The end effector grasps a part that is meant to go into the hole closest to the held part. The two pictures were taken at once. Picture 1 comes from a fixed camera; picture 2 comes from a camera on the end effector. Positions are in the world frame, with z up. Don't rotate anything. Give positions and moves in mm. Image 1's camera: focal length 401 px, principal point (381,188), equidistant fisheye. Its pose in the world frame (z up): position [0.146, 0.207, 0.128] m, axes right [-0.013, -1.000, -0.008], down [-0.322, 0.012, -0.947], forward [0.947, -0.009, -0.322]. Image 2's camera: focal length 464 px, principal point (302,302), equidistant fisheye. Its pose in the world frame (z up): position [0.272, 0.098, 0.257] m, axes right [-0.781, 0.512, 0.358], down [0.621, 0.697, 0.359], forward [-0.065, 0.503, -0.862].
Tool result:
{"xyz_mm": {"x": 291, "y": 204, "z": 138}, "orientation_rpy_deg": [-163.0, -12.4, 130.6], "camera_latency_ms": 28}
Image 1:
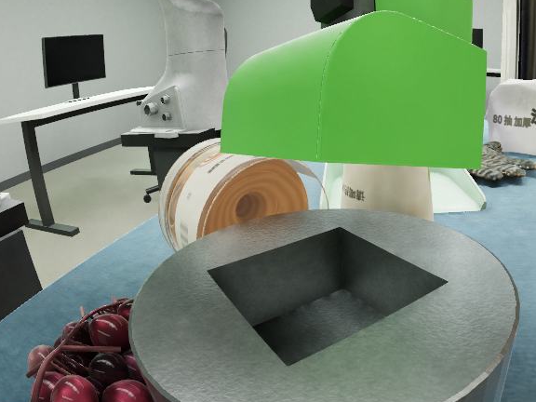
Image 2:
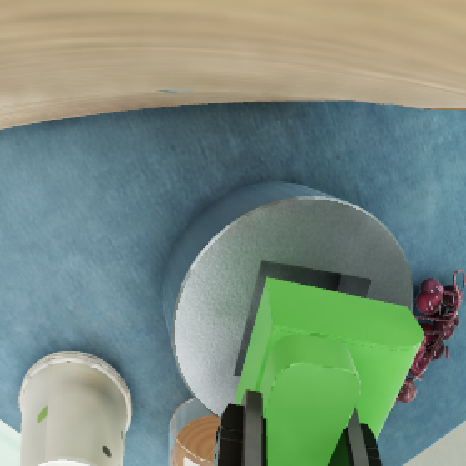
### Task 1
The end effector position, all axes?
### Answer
{"x": 291, "y": 204, "z": 138}

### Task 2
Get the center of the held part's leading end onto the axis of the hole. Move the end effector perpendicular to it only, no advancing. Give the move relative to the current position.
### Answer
{"x": -4, "y": 10, "z": 0}

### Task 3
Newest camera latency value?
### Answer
28 ms

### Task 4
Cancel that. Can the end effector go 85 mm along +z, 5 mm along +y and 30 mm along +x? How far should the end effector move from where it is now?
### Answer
{"x": 30, "y": 5, "z": 85}
